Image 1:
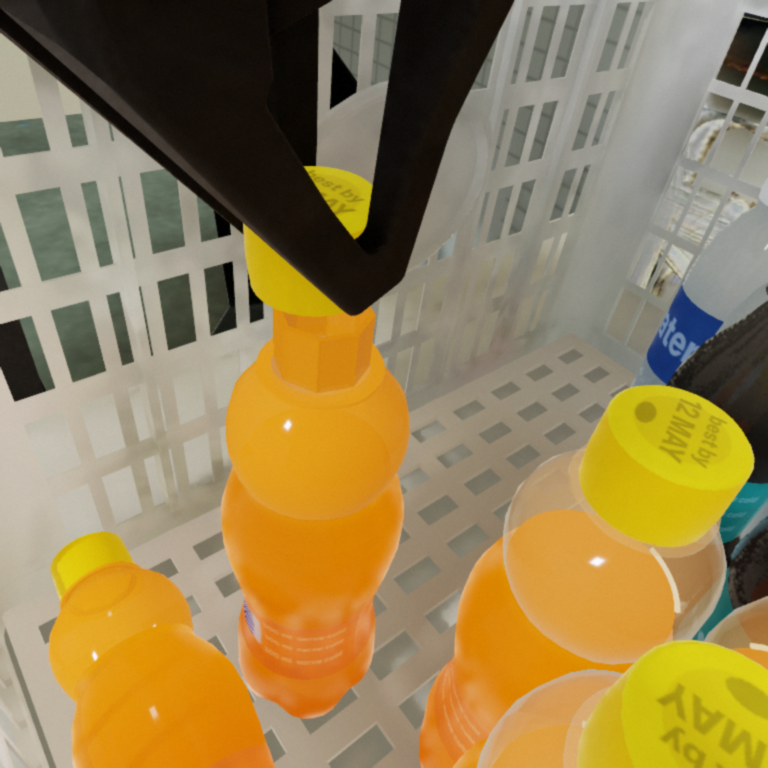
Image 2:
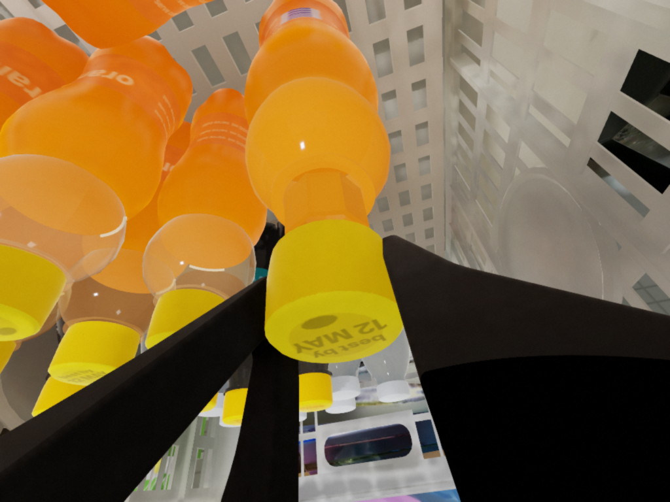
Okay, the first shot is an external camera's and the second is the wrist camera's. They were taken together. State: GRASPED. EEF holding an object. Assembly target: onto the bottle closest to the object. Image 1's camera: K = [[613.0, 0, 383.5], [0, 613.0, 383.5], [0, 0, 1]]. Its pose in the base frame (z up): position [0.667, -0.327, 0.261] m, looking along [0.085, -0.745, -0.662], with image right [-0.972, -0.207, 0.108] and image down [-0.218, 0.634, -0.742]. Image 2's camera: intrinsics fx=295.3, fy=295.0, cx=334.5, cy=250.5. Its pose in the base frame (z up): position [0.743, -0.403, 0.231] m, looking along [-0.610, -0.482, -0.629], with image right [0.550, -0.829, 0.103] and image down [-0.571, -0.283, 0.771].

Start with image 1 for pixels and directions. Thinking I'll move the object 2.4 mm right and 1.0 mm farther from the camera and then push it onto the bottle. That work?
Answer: No. Tilt the object's back end 3° right and 2° farther from the camera, pivoting on its leading end. Then make that move, and slide it straight on.

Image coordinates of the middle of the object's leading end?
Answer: (315, 277)

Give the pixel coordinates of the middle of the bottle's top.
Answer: (324, 309)

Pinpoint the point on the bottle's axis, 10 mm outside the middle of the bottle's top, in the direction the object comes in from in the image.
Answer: (326, 271)

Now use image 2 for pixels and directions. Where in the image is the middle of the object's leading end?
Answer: (329, 263)

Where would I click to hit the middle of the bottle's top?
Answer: (327, 241)

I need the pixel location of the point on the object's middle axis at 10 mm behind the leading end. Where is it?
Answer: (333, 298)

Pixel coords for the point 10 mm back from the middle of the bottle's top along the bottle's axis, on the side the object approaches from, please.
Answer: (331, 272)

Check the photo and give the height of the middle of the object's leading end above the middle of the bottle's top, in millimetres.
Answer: 9.1

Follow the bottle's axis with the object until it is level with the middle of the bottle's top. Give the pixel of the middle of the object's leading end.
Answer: (326, 234)

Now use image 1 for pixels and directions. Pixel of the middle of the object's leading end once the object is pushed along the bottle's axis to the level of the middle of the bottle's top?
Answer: (313, 311)
